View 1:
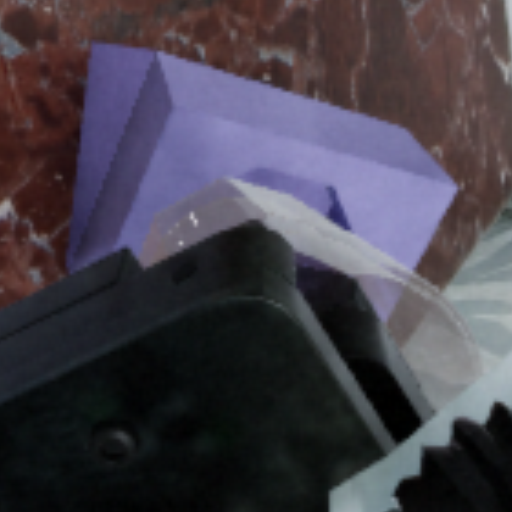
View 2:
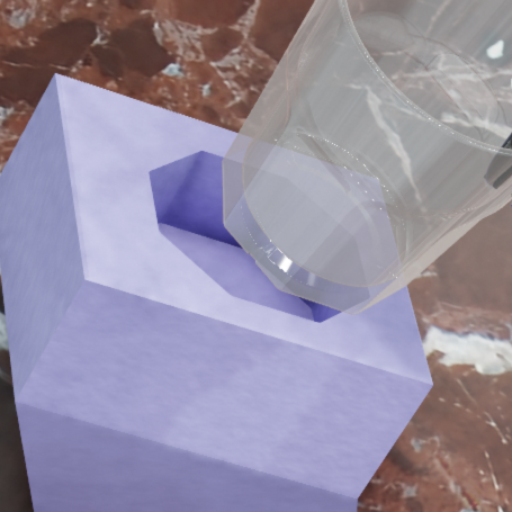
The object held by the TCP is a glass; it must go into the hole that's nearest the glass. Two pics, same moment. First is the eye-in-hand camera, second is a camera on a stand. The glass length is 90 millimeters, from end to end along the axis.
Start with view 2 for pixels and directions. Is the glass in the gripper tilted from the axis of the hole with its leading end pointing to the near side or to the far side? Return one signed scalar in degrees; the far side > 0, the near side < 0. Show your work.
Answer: If it were straight, the glass would be seen about 60° from end-on
It's seen about 50° from end-on
Its rear end leans 60 - 50 = 10° to the near side, so its leading end points to the far side
Answer: 10
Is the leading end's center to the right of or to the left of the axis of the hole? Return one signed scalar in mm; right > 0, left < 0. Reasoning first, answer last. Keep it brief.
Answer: Leading end at [311, 226], hole at [259, 234]
Gap along the axis ≈ 7.6 mm
Pushed straight in, it lands at [300, 245]
Its miss has a component of 39.8 px right
Scale that way ≈ 3.36 px/mm
Offset = 39.8 / 3.36 = 11.8 mm
Answer: 11.8
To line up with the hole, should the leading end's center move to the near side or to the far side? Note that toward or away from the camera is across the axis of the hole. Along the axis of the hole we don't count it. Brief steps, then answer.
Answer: View 2: leading end at [311, 226], hole at [259, 234]
View 1: leading end at [225, 268], hole at [257, 260]
Let g be the gap along the axis, d the offset away from view 2's camera, and s the offset to the right in view 2
s ≈ 11.8 mm
In view 2 it looks 10.0 mm out along the axis: 0.86 g + 0.51 d = 10.0
In view 1 it looks -11.1 mm across the axis (right is positive): -0.92 d - 0.39 s = -11.1
Solving: g = 7.4 mm, d = 7.1 mm
Answer: Near side
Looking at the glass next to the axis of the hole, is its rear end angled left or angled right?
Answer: Right
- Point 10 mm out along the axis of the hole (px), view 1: [264, 278]
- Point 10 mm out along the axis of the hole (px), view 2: [274, 209]
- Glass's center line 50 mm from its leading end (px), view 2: [396, 123]
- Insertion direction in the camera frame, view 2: [-0.45, 0.72, 0.53]
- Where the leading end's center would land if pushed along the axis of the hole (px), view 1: [221, 255]
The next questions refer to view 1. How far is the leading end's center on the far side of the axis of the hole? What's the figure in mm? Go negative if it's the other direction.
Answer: -7.8
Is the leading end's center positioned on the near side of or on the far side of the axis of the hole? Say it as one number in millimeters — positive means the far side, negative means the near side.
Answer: -7.8
